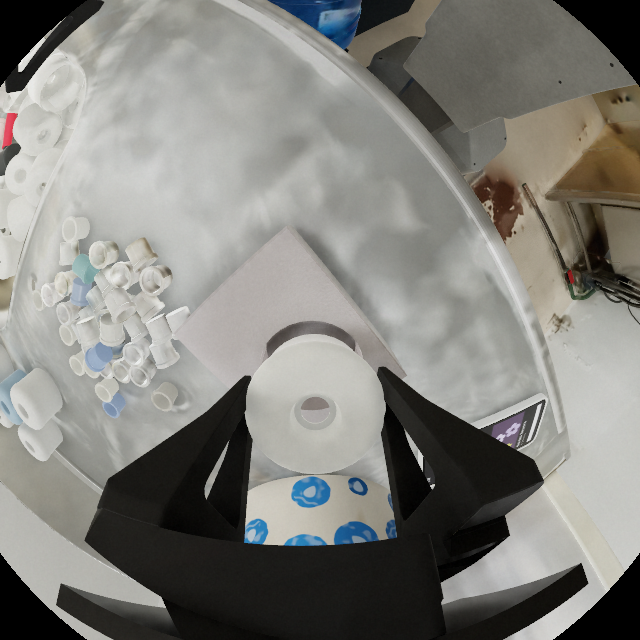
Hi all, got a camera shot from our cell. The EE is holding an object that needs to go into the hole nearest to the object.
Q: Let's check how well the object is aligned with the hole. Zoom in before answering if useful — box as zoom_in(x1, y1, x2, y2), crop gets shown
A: zoom_in(200, 270, 420, 490)
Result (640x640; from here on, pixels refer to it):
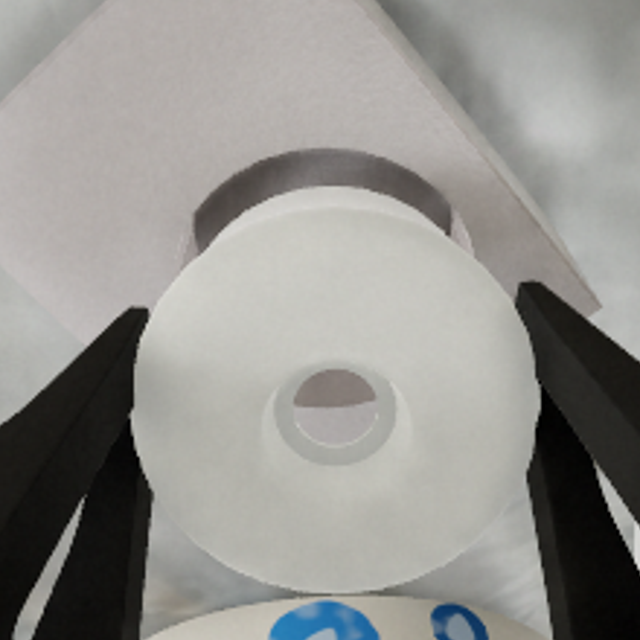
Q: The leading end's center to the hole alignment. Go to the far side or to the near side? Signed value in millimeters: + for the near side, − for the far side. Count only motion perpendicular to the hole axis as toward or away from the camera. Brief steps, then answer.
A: Leading end at [332, 338], hole at [325, 290]
Gap along the axis ≈ 9.7 mm
Pushed straight in, it lands at [331, 311]
Its miss has a component of 20.8 px to the far side
Scale that way ≈ 4.31 px/mm
Offset = 20.8 / 4.31 = 4.8 mm
=> 4.8
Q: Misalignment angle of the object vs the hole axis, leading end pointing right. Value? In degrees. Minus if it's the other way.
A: 0
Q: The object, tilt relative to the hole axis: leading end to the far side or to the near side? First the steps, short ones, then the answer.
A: If it were straight, the object would be seen about 34° from end-on
It's seen about 15° from end-on
Its back end leans 34 - 15 = 19° to the near side, so its leading end points to the far side
=> Far side
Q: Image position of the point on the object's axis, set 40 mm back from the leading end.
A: [335, 413]
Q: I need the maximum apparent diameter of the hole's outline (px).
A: 302 px
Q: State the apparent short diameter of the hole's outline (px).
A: 259 px
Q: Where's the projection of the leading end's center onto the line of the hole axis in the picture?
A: [326, 317]
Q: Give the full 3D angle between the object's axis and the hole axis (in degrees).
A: 19 degrees
